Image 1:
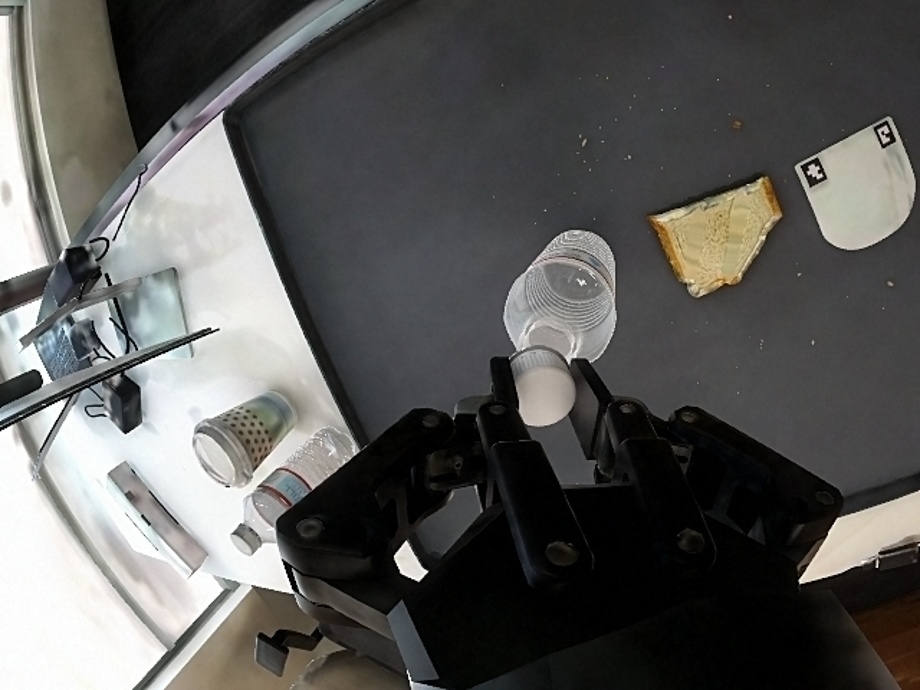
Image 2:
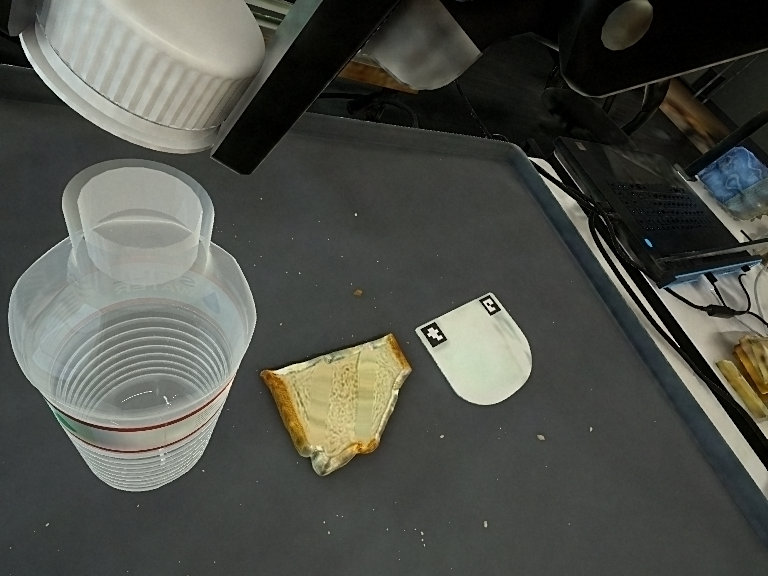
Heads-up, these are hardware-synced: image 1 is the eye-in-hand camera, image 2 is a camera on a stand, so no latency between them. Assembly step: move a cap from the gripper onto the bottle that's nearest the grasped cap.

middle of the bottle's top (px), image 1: (547, 349)
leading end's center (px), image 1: (535, 377)
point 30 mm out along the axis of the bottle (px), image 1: (535, 378)
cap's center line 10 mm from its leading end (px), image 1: (539, 389)
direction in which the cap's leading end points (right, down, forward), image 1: [0.00, -0.38, 0.92]
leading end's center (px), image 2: (138, 79)
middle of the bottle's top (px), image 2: (144, 205)
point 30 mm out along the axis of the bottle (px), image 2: (139, 72)
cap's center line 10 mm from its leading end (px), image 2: (162, 26)
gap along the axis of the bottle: 28.8 mm
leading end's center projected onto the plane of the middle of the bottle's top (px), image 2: (143, 206)
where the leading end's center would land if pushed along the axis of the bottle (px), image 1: (546, 349)

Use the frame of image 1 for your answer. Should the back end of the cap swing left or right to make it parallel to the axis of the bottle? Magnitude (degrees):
left, 18 degrees

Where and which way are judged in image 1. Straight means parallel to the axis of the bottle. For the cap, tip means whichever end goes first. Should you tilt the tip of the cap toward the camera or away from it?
toward

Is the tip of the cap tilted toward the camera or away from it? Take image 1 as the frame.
away
